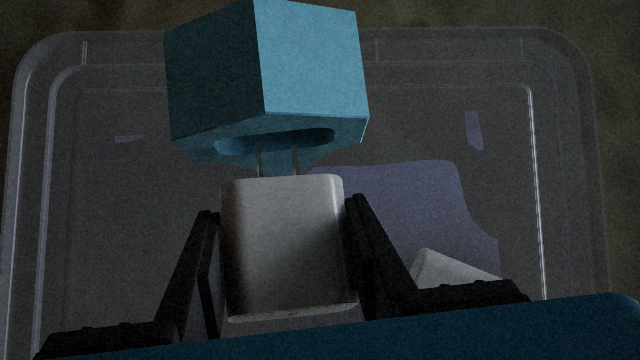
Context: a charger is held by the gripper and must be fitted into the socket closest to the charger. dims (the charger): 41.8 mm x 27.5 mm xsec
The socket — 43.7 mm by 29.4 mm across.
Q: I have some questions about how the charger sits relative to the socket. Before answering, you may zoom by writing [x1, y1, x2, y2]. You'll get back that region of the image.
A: [60, 10, 410, 360]
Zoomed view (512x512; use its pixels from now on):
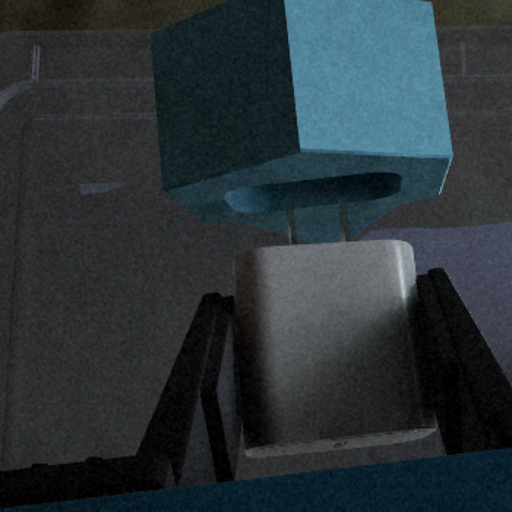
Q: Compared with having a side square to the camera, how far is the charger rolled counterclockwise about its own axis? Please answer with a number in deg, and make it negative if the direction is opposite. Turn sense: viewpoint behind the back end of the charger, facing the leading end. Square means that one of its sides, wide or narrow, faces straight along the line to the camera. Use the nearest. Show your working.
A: Across its leading end, its midline runs from (286, 201) to (344, 198)
Square to the camera, that would run from (286, 203) to (344, 197)
So it's rolled about 7° clockwise
Answer: -7
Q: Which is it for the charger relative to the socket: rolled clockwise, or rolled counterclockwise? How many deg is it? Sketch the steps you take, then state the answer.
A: Across its leading end, its midline runs from (286, 201) to (344, 198)
Matched to the socket, that would run from (287, 203) to (344, 197)
So it's rolled about 10° clockwise
Answer: 10 degrees clockwise
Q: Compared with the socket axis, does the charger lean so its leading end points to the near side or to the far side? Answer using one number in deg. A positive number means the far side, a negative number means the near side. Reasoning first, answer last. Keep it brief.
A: If it were straight, the charger would be seen about 77° from end-on
It's seen about 68° from end-on
Its back end leans 77 - 68 = 9° to the near side, so its leading end points to the far side
Answer: 9
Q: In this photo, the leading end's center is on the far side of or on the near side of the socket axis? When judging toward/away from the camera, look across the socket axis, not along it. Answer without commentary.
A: near side
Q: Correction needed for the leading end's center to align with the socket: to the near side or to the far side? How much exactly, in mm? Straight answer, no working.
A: 5.7 mm to the far side
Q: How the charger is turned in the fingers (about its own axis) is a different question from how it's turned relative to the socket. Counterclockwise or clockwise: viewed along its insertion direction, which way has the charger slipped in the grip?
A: It has slipped clockwise in the grip.
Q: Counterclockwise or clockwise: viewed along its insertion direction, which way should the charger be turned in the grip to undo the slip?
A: It should be turned counterclockwise in the grip.
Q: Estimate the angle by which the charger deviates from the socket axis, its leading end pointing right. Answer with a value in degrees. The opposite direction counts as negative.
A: 0
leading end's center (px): (315, 200)
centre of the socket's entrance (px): (315, 193)
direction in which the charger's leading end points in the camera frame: [-0.12, -0.94, 0.31]
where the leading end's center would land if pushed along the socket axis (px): (314, 188)
